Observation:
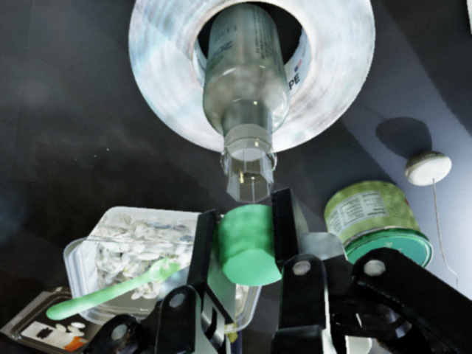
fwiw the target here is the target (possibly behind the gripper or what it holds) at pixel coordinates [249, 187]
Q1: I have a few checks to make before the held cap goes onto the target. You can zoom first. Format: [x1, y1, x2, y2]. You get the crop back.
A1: [150, 100, 330, 280]
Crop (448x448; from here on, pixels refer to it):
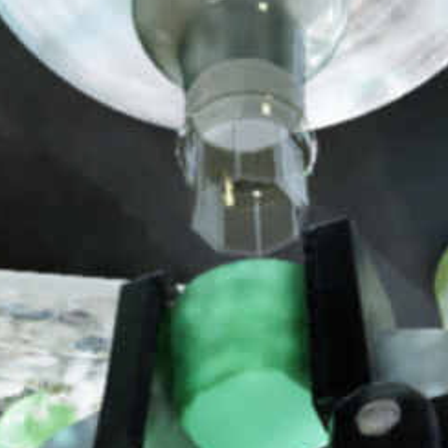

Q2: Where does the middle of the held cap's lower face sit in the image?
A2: (254, 313)

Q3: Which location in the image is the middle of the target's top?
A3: (249, 217)

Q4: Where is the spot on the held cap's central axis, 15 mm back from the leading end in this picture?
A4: (263, 397)

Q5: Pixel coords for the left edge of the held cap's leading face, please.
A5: (171, 319)

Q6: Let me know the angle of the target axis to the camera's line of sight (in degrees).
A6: 43°

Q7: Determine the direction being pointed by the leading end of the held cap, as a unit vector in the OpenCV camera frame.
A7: [-0.05, -0.70, 0.71]

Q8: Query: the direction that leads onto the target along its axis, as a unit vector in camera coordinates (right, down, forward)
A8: [0.00, -0.67, 0.74]

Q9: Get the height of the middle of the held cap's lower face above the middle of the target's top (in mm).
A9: 24.9 mm

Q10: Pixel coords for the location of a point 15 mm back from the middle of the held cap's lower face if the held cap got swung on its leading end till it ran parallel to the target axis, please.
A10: (258, 394)

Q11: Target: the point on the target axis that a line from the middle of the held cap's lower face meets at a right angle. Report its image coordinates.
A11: (253, 328)

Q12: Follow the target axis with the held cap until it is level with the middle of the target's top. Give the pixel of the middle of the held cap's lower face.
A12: (249, 201)

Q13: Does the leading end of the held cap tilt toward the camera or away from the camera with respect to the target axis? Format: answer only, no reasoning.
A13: toward

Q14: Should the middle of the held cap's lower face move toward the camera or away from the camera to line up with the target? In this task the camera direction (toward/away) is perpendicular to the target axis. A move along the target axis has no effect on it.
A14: away

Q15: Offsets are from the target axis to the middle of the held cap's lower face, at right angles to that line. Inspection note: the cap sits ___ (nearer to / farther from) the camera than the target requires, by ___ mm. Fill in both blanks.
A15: Nearer to, 3.6 mm

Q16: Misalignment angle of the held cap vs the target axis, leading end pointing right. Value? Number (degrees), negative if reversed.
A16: -3

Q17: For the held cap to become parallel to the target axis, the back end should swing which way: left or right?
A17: left
